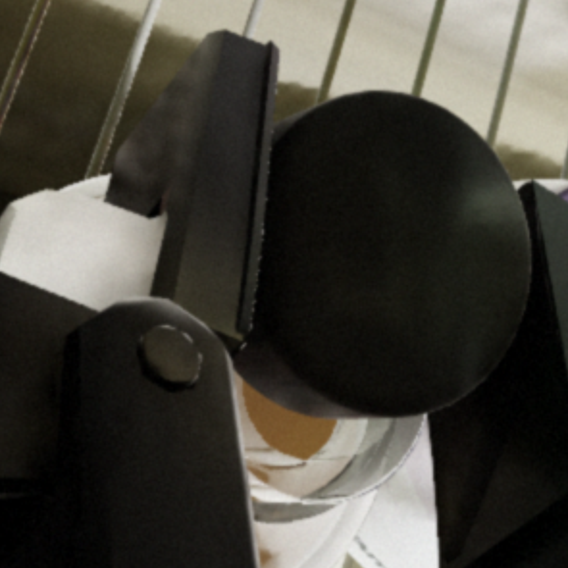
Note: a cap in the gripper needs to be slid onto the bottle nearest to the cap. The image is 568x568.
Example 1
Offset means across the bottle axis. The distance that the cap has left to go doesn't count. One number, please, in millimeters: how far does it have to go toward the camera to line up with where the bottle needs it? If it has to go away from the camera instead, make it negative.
-1 mm
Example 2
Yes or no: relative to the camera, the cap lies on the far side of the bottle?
No
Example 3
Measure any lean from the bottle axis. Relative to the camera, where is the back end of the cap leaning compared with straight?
Away from the camera
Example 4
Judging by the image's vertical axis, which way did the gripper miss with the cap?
Up
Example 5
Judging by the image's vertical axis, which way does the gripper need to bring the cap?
Down
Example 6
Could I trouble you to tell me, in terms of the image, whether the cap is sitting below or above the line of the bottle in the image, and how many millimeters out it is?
Above, 12 mm
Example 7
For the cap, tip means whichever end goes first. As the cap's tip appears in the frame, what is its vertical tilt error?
Tip tilted up
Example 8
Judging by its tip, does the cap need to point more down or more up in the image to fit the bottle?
down
